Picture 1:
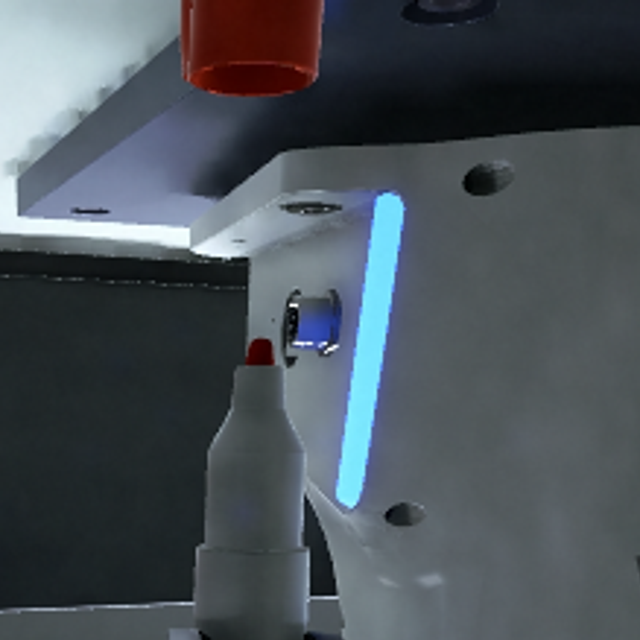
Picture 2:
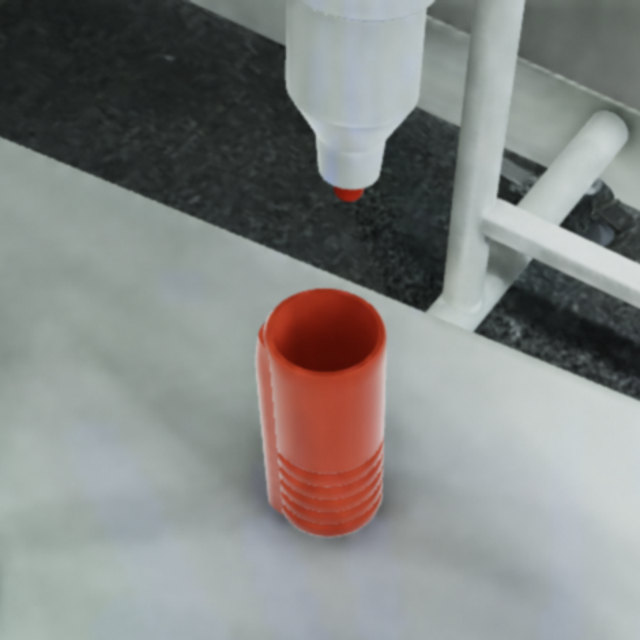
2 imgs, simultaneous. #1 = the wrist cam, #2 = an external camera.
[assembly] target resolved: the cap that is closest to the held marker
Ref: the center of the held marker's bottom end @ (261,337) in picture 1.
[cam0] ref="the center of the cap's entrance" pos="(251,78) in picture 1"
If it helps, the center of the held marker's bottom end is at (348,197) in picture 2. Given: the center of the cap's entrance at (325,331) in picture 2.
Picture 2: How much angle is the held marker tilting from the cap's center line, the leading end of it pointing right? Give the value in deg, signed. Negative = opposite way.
-1
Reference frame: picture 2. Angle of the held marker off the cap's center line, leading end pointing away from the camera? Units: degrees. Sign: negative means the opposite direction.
-4
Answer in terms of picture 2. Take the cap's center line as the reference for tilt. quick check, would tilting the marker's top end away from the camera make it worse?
yes
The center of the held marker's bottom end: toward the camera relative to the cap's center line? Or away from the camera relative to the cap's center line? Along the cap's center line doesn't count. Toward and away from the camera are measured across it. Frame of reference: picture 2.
toward
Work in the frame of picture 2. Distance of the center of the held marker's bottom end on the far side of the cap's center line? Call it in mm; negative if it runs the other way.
-5.2
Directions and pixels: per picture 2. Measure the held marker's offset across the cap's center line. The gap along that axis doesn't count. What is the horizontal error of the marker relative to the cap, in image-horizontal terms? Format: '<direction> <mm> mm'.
right 2.8 mm
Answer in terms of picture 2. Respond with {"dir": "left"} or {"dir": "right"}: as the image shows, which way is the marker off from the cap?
{"dir": "right"}
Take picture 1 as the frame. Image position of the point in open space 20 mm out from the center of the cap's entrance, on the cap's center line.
(243,246)
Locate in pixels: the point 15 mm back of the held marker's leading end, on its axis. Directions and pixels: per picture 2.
(352,94)
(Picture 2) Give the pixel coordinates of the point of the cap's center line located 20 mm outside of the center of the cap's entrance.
(325,232)
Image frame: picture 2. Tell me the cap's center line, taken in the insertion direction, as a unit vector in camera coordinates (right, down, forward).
[-0.19, 0.58, 0.79]
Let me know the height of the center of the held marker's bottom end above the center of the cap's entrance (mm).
31.6
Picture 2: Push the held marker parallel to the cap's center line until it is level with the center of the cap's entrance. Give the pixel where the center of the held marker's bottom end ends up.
(345,361)
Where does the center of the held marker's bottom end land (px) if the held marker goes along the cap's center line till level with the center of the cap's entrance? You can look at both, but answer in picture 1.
(275,88)
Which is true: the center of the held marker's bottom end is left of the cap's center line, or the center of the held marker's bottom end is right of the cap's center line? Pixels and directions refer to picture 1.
right
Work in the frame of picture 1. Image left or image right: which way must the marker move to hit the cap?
Image left
